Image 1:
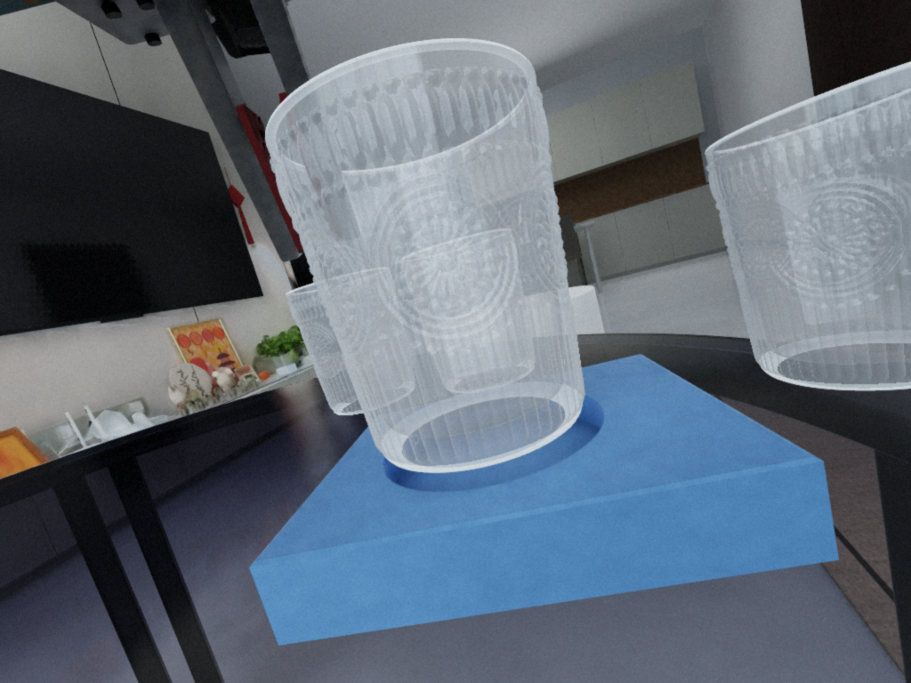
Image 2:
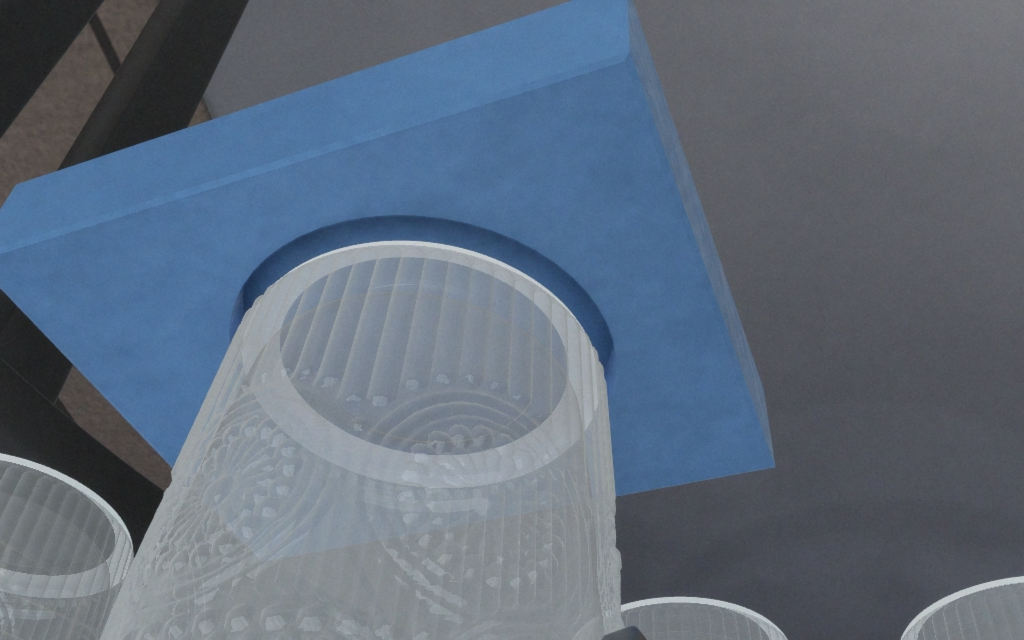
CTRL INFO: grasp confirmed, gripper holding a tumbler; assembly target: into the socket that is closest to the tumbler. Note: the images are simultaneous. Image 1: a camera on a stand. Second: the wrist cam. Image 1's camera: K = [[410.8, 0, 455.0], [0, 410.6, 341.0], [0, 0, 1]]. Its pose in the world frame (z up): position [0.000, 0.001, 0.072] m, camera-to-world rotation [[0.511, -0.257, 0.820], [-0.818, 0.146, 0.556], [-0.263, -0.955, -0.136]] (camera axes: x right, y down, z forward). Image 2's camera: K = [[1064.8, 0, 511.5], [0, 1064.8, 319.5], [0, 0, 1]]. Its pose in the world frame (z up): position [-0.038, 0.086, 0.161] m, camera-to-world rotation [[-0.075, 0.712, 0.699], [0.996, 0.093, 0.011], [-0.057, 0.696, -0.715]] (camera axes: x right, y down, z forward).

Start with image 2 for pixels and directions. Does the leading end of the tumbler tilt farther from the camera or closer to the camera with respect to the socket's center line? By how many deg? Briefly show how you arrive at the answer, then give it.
If it were straight, the tumbler would be seen about 47° from end-on
It's seen about 48° from end-on
Its rear end leans 48 - 47 = 1° farther from the camera, so its leading end points closer to the camera
=> Closer, 1°
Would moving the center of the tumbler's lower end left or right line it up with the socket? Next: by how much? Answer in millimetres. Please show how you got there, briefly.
Leading end at (423, 365), socket at (422, 366)
Gap along the axis ≈ 2.8 mm
Pushed straight in, it lands at (425, 354)
Its miss has a component of 1.0 px right
Scale that way ≈ 5.27 px/mm
Offset = 1.0 / 5.27 = 0.2 mm
=> Left, 0.2 mm
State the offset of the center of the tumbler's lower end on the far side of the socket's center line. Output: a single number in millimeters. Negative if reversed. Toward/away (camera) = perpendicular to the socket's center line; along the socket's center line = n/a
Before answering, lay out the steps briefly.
Image 2: leading end at (423, 365), socket at (422, 366)
Image 1: leading end at (481, 426), socket at (490, 430)
Let g be the gap along the axis, d the offset away from image 2's camera, and s the offset to the right in image 2
s ≈ 0.2 mm
In image 2 it looks -0.3 mm out along the axis: 0.74 g + 0.68 d = -0.3
In image 1 it looks -2.3 mm across the axis (right is positive): 0.61 d - 0.79 s = -2.3
Solving: g = 2.8 mm, d = -3.5 mm
=> -3.5
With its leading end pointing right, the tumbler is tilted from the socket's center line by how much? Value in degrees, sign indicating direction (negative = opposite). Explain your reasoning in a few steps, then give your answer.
Leading end at (423, 365)
50 mm back along its center line: (382, 603)
If it were straight, that would be at (386, 601)
The difference has a component of 3.5 px left
At about 6.52 px/mm, that's 3.5 / 6.52 = 0.5 mm
Its rear end leans asin(0.5 / 50) = 1° that way, so its leading end points right
=> 1
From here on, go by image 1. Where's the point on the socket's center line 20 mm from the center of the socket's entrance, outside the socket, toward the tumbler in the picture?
(474, 373)
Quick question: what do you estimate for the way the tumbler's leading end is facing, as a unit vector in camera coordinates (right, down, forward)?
[0.25, 0.96, 0.13]
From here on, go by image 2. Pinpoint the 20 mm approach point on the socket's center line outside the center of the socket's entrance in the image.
(409, 448)
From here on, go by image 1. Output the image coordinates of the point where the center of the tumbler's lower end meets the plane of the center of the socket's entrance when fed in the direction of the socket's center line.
(484, 434)
